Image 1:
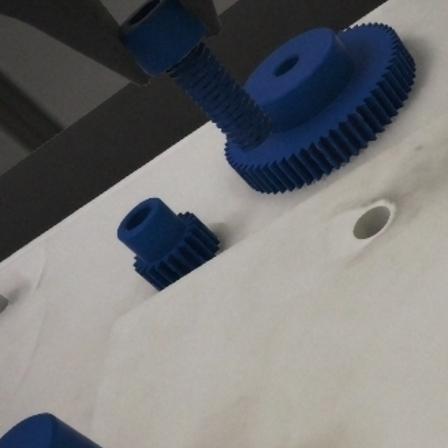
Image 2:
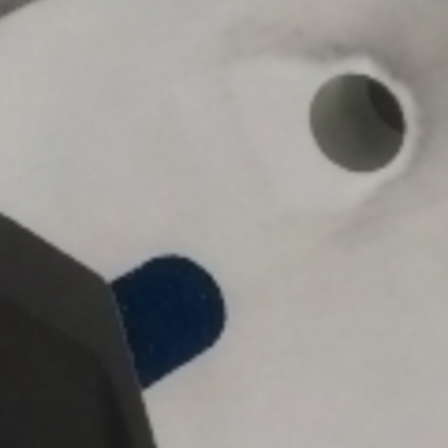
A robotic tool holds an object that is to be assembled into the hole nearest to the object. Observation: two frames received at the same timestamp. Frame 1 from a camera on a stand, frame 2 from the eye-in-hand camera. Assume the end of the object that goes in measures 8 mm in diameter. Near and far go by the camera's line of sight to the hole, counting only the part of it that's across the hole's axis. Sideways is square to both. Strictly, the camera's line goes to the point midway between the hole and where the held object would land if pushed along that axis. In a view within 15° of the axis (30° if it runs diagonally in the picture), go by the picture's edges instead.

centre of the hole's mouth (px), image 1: (371, 221)
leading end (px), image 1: (256, 136)
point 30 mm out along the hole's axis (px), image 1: (282, 116)
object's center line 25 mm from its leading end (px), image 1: (156, 26)
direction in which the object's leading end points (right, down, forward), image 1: [0.54, 0.63, 0.55]
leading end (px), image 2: (180, 303)
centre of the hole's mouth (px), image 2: (356, 123)
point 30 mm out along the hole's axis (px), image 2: (207, 212)
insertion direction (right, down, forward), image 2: [0.54, -0.15, 0.83]
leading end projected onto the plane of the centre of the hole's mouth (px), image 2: (341, 197)
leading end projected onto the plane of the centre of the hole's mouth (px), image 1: (355, 249)
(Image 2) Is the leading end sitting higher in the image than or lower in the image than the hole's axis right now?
lower
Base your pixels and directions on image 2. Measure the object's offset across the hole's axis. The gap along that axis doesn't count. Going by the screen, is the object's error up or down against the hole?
The error is down on the screen.
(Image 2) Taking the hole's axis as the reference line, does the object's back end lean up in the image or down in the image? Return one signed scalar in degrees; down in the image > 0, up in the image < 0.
0
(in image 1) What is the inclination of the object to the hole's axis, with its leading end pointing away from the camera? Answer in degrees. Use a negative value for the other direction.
-1
